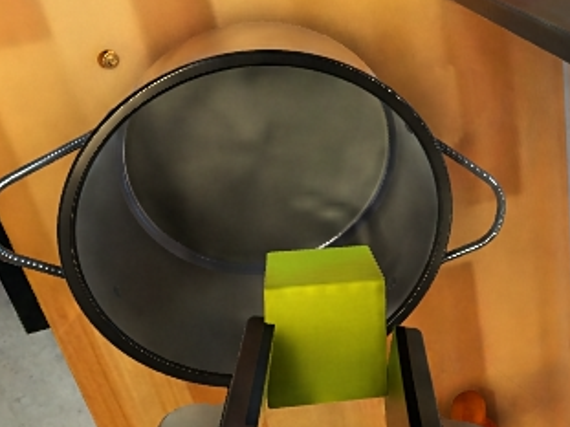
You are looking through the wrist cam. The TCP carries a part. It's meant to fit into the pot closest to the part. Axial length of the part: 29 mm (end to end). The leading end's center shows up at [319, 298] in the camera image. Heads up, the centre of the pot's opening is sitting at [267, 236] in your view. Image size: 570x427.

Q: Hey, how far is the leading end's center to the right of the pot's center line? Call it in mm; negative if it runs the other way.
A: 13.6
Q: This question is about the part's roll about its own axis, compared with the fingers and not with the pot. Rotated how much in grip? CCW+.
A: +8°
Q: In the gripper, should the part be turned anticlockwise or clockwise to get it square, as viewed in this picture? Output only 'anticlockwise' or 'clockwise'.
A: clockwise
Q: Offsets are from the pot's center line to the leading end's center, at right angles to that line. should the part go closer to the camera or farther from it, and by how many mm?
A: closer to the camera, 1.8 mm
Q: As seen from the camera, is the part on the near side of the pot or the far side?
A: far
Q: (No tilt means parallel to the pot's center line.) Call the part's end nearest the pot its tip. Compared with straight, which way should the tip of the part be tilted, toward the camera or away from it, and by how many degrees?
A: Toward the camera, 19°
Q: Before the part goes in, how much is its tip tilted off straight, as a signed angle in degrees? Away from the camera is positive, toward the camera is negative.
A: +19°
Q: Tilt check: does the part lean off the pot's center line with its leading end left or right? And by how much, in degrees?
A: 1 degree right
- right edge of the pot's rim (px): [440, 209]
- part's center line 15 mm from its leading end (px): [323, 319]
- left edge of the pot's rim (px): [76, 267]
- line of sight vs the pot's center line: 34 degrees
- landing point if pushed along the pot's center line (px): [308, 235]
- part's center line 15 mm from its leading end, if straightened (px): [326, 336]
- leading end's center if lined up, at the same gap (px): [271, 301]
